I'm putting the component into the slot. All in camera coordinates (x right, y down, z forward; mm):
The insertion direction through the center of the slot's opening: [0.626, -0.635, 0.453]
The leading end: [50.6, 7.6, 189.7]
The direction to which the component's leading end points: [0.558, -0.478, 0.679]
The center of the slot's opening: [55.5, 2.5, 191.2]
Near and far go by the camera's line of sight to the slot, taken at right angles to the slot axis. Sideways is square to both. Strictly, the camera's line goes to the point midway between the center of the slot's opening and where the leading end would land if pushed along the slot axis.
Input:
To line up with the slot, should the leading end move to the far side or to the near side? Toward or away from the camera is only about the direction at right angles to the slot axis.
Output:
near side
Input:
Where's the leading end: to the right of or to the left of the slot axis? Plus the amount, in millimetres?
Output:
0.4 mm left
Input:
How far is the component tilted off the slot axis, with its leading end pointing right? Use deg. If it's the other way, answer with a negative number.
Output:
-0.6
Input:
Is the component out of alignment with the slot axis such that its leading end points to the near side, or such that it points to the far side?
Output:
far side
